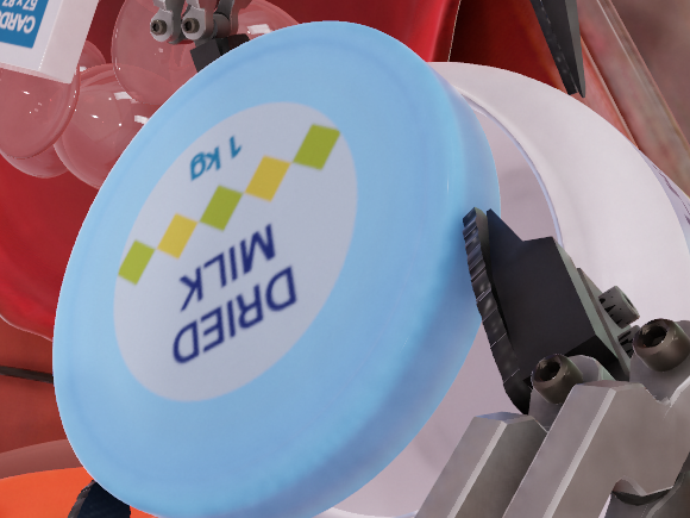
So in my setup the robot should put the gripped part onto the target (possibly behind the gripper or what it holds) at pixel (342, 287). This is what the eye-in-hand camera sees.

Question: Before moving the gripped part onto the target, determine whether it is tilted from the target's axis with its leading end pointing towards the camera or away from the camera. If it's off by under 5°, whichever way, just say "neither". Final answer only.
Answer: Towards

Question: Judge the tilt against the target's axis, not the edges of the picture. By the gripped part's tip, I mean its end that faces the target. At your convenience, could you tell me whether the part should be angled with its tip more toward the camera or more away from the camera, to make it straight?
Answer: Away

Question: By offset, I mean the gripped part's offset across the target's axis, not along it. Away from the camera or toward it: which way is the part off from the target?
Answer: away

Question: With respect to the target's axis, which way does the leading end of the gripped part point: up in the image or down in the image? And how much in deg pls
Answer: 12.6° down

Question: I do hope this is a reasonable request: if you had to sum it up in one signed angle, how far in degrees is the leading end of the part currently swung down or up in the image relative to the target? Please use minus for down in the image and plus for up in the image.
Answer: -12.6°

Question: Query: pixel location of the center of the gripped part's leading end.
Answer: (269, 269)

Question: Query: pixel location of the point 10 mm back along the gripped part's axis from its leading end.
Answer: (241, 252)

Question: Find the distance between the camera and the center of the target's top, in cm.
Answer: 22.6 cm

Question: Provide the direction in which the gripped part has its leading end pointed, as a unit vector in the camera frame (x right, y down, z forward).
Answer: [0.65, 0.45, 0.61]

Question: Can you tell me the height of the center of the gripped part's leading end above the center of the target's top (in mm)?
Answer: 18

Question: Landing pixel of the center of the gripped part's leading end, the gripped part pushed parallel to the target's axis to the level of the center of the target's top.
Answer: (311, 280)

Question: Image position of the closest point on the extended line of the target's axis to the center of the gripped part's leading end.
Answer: (301, 277)
